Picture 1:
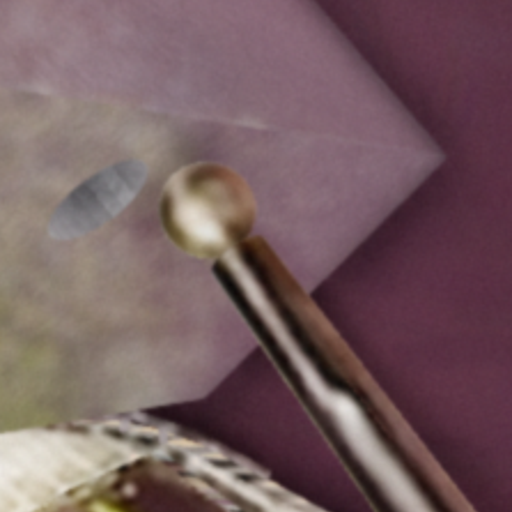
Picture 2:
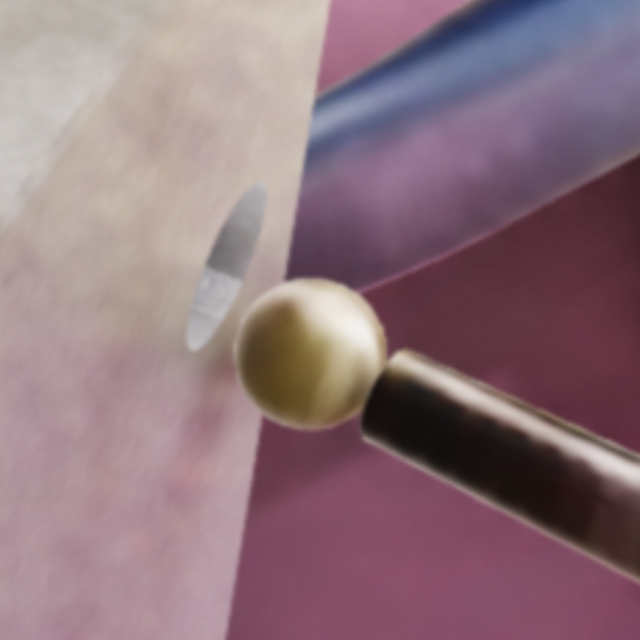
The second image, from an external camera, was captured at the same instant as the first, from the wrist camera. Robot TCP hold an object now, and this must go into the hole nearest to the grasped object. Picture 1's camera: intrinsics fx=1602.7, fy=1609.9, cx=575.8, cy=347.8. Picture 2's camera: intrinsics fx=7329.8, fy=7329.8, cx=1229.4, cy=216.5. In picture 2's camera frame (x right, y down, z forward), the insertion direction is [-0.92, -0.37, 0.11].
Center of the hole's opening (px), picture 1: (98, 200)
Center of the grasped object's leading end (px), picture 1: (179, 172)
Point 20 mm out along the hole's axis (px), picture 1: (227, 359)
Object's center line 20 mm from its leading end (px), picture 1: (298, 330)
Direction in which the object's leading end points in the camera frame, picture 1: [-0.61, -0.79, 0.10]
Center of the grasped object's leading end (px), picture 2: (244, 322)
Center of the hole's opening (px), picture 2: (227, 266)
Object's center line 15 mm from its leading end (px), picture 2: (454, 423)
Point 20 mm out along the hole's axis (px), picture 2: (522, 386)
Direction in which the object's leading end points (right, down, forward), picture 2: [-0.90, -0.42, 0.13]
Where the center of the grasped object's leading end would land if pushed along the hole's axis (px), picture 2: (242, 321)
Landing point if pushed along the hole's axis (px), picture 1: (179, 171)

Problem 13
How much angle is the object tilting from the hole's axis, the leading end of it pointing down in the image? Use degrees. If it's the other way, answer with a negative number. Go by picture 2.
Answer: -3

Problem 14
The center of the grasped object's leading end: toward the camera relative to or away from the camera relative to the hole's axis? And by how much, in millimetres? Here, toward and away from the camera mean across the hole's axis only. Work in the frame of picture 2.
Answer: Away, 9.7 mm

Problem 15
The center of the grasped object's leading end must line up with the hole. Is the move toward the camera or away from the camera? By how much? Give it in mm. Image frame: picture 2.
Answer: Toward, 9.7 mm

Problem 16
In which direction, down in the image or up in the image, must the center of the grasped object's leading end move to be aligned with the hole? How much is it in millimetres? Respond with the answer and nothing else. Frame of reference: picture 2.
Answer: Up, 2.8 mm

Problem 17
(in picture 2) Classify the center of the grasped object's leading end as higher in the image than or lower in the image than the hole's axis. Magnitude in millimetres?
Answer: Lower, 2.8 mm

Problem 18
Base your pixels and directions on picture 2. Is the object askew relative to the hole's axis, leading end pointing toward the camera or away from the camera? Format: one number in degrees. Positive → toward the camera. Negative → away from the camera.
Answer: -1

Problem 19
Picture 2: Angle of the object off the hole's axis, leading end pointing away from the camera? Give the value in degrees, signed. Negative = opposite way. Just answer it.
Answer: +1
